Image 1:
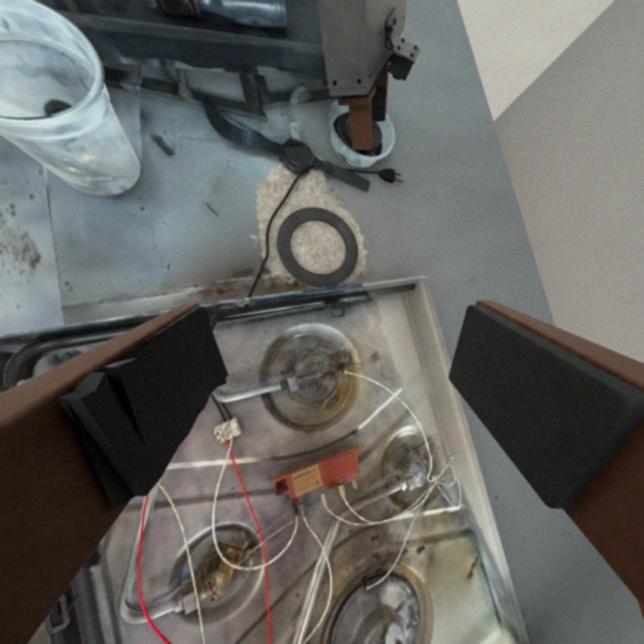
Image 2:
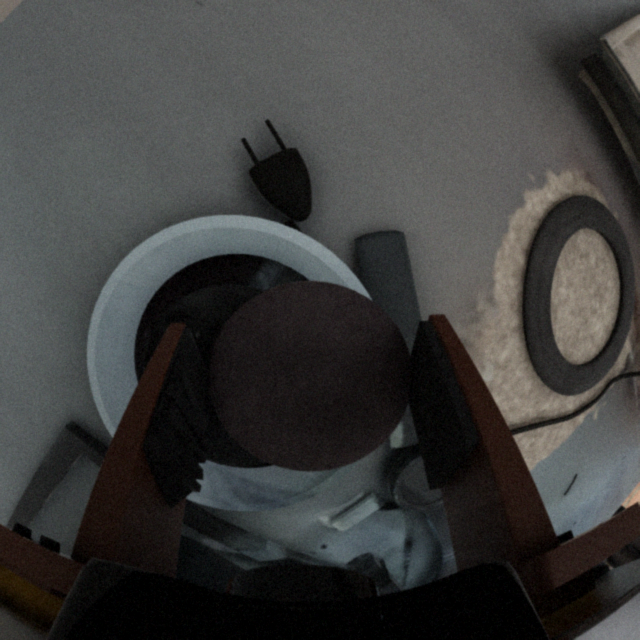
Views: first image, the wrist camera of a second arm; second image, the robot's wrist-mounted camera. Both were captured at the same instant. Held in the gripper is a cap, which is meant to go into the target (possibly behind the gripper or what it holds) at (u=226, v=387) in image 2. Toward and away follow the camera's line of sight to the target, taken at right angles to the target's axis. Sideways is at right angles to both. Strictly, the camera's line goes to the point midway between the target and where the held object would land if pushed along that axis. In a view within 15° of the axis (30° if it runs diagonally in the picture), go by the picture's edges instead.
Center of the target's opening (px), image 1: [363, 126]
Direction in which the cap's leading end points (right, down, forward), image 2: [-0.03, -0.17, 0.99]

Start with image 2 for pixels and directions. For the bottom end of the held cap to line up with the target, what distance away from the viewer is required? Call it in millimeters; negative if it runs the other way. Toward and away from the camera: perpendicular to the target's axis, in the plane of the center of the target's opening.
13
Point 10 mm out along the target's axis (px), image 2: [220, 399]
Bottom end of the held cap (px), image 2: [310, 382]
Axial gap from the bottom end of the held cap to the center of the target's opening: 13 mm
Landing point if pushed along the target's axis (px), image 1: [360, 140]

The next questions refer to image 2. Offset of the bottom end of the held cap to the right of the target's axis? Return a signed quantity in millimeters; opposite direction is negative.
25

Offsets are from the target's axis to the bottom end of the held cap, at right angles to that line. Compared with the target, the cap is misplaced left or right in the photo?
Right
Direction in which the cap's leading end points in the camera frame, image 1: [-0.28, 0.19, 0.94]
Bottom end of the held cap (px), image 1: [363, 132]
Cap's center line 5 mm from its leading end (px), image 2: [310, 389]
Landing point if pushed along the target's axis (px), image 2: [307, 368]

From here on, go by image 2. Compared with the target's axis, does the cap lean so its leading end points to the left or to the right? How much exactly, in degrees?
Right, 4°
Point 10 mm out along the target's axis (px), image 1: [366, 119]
